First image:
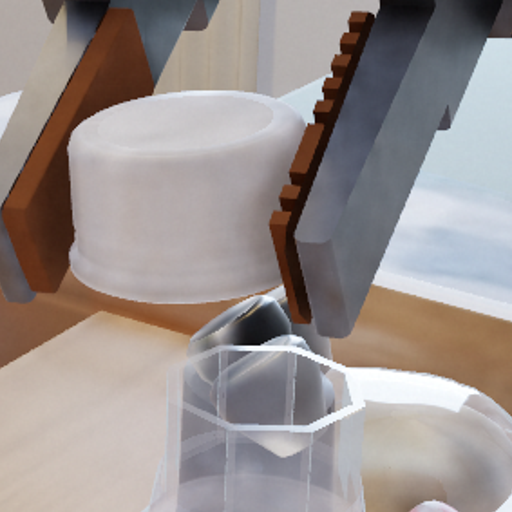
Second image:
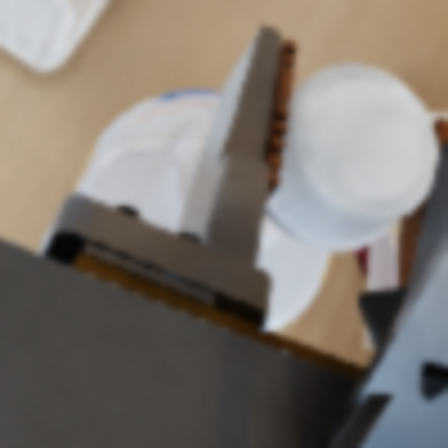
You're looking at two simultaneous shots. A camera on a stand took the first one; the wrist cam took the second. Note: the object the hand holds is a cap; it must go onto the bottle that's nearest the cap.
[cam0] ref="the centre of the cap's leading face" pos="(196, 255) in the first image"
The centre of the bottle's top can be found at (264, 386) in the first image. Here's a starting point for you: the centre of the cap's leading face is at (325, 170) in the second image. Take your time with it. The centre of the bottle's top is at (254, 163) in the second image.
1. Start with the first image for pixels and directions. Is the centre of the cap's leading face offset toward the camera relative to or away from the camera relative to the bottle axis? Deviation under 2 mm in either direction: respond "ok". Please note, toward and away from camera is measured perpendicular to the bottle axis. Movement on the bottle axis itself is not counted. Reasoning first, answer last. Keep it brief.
The first image: leading end at (196, 255), bottle at (264, 386)
The second image: leading end at (325, 170), bottle at (254, 163)
Let g be the gap along the axis, d the offset away from the first image's camera, and s the offset to the right in the first image
s ≈ -8.8 mm
In the first image it looks 15.1 mm out along the axis: 0.9 g + 0.44 d + 0.01 s = 15.1
In the second image it looks 7.4 mm out along the axis: 0.42 g - 0.7 d - 0.59 s = 7.4
Solving: g = 14.2 mm, d = 5.4 mm
Answer: away
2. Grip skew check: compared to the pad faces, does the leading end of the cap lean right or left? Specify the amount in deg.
1° right
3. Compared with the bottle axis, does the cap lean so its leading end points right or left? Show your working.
Leading end at (196, 255)
10 mm back along its center line: (189, 177)
If it were straight, that would be at (198, 177)
The difference has a component of 9.0 px left
At about 8.5 px/mm, that's 9.0 / 8.5 = 1.1 mm
Its upper end leans asin(1.1 / 10) = 6° that way, so its leading end points right
Answer: right
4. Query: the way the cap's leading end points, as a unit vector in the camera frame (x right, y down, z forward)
[0.12, 0.93, 0.36]
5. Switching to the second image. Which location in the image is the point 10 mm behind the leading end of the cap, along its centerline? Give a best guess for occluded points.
(350, 151)
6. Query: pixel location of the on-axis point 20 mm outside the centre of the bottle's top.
(286, 127)
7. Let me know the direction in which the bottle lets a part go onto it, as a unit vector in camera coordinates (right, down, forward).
[-0.31, 0.29, 0.91]
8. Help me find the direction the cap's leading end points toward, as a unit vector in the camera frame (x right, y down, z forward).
[-0.41, 0.29, 0.86]
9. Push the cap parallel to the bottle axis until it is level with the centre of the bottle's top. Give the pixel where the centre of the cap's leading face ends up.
(299, 193)
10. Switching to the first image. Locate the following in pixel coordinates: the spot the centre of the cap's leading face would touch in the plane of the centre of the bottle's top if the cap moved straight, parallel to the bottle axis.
(192, 363)
